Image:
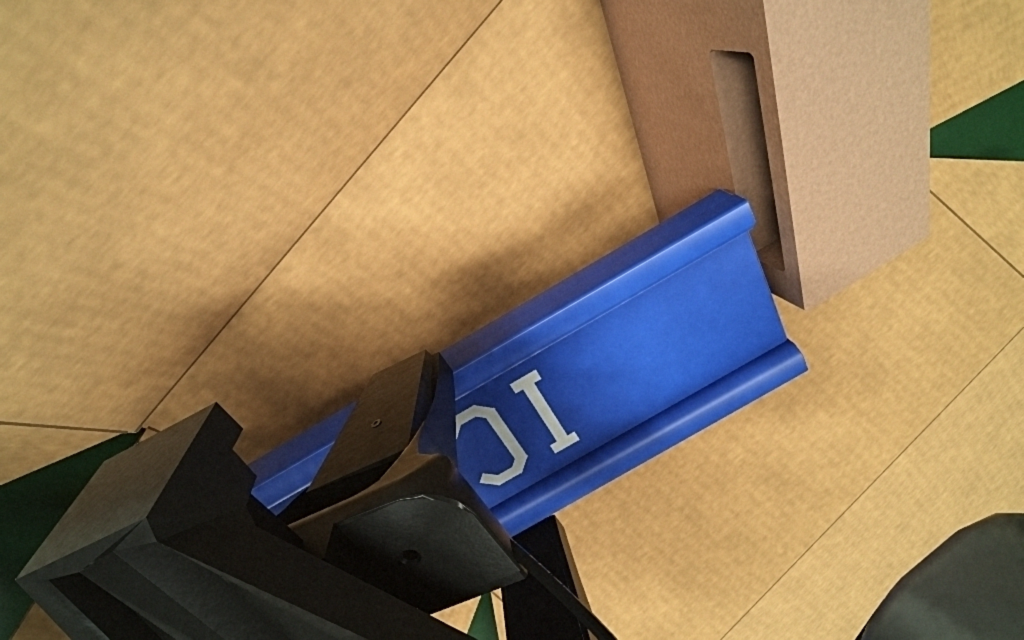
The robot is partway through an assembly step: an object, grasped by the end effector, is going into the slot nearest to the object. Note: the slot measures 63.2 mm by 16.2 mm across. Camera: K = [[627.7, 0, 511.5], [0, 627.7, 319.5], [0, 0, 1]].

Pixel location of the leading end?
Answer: [766, 282]

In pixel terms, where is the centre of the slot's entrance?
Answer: [749, 167]

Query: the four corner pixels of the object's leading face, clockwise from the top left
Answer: [720, 186], [748, 199], [809, 372], [781, 349]

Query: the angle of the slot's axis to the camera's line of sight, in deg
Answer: 58 degrees

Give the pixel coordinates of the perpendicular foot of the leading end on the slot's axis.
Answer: [737, 174]

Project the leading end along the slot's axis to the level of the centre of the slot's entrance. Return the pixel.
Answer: [778, 276]

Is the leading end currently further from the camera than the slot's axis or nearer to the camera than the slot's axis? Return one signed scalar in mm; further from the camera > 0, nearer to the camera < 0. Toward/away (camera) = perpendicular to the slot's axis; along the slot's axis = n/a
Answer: 16.8

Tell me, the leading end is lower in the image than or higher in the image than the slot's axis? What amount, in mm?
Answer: lower, 30.2 mm

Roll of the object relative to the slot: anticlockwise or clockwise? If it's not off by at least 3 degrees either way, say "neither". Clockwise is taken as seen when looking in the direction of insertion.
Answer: anticlockwise

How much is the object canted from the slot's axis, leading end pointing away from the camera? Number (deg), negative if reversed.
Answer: -11

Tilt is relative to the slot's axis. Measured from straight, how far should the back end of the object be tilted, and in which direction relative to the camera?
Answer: 11°, toward the camera
